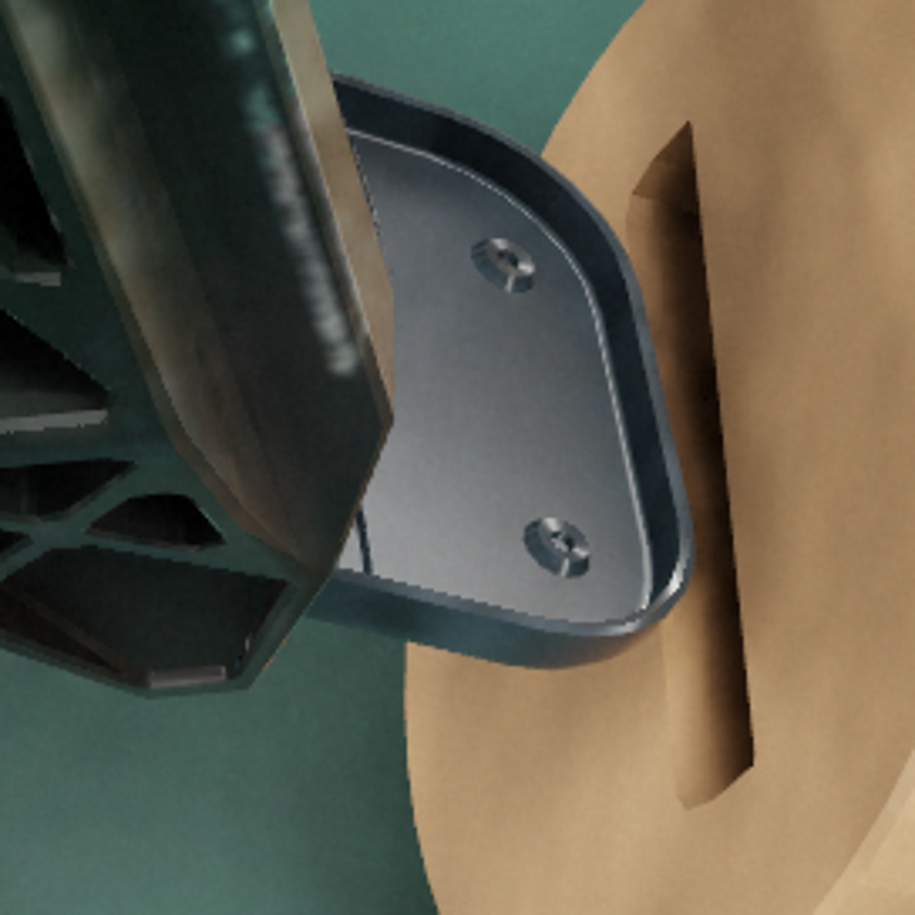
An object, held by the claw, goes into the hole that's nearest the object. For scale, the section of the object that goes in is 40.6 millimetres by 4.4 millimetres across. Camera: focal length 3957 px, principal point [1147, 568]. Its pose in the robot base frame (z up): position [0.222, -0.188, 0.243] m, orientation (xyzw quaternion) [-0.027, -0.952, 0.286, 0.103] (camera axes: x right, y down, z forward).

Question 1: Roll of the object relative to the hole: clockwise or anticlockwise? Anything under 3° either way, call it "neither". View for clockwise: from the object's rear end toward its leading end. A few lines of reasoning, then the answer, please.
Across its leading end, its midline runs from [631, 449] to [667, 401]
Matched to the hole, that would run from [630, 444] to [668, 406]
So it's rolled about 10° anticlockwise
So: Anticlockwise

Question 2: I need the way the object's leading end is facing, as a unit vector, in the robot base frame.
[-0.90, -0.03, -0.44]

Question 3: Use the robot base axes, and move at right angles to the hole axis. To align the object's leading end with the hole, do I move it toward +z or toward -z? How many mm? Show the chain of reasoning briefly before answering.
Move toward the bottom of the picture ≈ 1.4 mm, along [0.25, 0.78, -0.58]
Move away from the viewer ≈ 1.0 mm, along [0.36, -0.63, -0.69]
z: 1.4 × -0.58 + 1.0 × -0.69 = -1.5 mm
So: 1.5 mm -z

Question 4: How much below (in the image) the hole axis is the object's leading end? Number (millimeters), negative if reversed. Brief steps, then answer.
Leading end at [649, 425], hole at [685, 460]
Gap along the axis ≈ 3.3 mm
Pushed straight in, it lands at [698, 439]
Its miss has a component of 23.6 px toward the top of the picture
Scale that way ≈ 17.47 px/mm
Offset = 23.6 / 17.47 = 1.4 mm
So: -1.4

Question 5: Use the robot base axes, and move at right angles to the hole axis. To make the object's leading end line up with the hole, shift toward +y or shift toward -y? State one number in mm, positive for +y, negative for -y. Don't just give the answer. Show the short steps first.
Move toward the bottom of the picture ≈ 1.4 mm, along [0.25, 0.78, -0.58]
Move away from the viewer ≈ 1.0 mm, along [0.36, -0.63, -0.69]
y: 1.4 × 0.78 + 1.0 × -0.63 = 0.5 mm
So: 0.5

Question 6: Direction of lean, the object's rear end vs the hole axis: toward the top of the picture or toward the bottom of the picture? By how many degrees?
0°

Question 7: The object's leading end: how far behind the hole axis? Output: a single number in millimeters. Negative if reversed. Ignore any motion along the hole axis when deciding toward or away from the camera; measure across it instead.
-1.0

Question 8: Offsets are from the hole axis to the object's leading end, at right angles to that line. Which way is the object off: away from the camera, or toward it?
toward
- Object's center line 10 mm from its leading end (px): [492, 381]
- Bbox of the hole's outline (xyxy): [627, 140, 753, 800]
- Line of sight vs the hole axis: 62°
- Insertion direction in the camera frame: [0.80, 0.22, 0.57]
